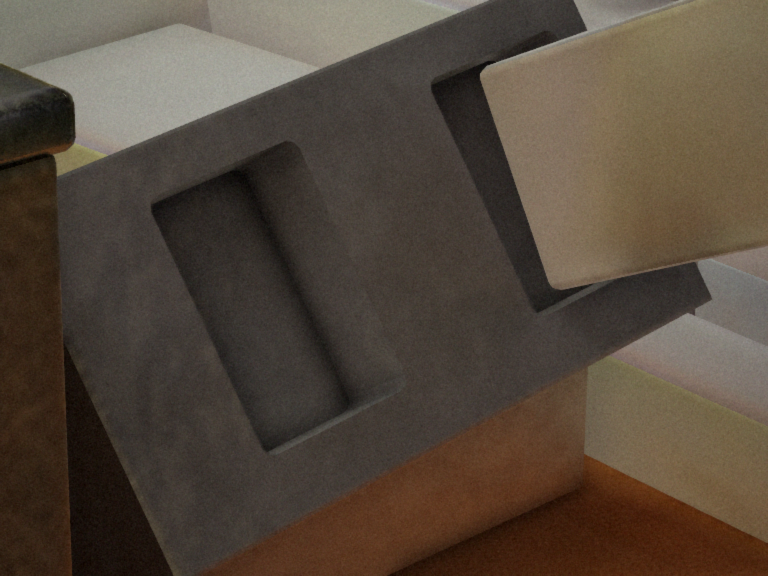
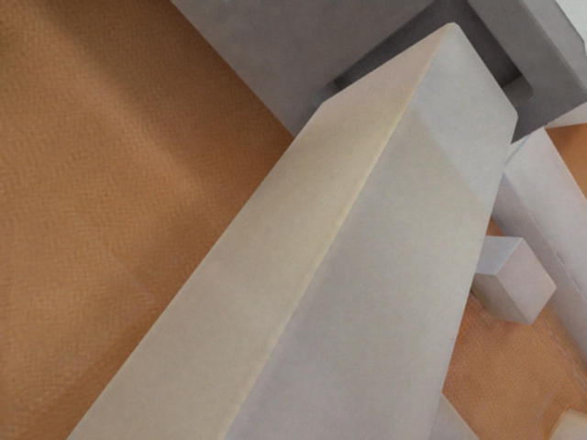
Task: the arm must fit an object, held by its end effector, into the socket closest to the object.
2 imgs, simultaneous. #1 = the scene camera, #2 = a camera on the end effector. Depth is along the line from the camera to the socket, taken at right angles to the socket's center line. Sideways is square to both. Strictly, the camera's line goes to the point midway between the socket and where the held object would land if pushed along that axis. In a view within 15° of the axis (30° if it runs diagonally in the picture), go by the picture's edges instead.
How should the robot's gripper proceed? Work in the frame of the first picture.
Tilt the object's rear end 6° toward the top of the picture, pivoting on its leading end. Turn it 3° anticlockwise, as seen from its rear end. Then slide it straight in.

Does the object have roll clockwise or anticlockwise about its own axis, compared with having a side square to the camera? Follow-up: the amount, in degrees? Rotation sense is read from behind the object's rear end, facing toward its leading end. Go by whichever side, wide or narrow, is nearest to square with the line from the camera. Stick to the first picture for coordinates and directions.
4° anticlockwise
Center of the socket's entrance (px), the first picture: (545, 170)
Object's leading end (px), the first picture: (566, 161)
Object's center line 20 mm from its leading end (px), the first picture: (633, 142)
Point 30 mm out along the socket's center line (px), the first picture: (642, 126)
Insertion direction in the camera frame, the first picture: [-0.55, 0.24, 0.80]
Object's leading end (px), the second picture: (414, 108)
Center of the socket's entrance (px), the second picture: (416, 96)
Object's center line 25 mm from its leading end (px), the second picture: (387, 158)
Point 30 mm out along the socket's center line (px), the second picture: (396, 150)
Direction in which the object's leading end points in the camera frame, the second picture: [0.38, -0.59, 0.71]
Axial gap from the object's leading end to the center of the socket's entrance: 5.7 mm
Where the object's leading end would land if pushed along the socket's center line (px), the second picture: (417, 99)
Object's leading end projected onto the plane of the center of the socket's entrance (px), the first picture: (548, 169)
